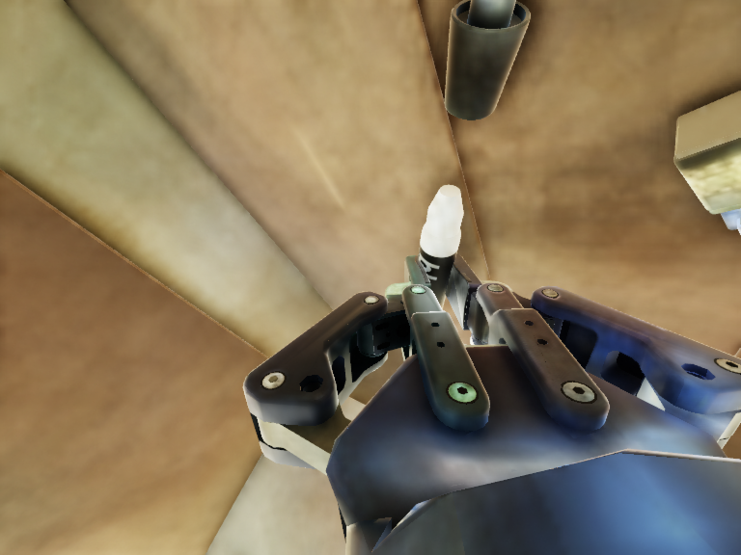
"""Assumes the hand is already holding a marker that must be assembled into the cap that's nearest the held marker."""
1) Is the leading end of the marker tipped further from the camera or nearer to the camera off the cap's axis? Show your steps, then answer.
Leading end at (449, 190)
50 mm back along its center line: (432, 274)
If it were straight, that would be at (433, 261)
The difference has a component of 13.7 px nearer to the camera
At about 1.64 px/mm, that's 13.7 / 1.64 = 8.4 mm
Its rear end leans asin(8.4 / 50) = 10° that way, so its leading end points further from the camera
Final answer: further
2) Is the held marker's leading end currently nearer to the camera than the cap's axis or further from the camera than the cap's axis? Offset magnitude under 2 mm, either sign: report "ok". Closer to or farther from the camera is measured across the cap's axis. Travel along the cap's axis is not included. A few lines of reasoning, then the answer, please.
Leading end at (449, 190), cap at (469, 104)
Gap along the axis ≈ 33.2 mm
Pushed straight in, it lands at (468, 110)
Its miss has a component of 5.7 px nearer to the camera
Scale that way ≈ 1.97 px/mm
Offset = 5.7 / 1.97 = 2.9 mm
Final answer: nearer
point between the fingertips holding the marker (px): (432, 271)
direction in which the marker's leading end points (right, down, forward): [-0.01, -0.64, -0.77]
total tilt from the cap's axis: 10°
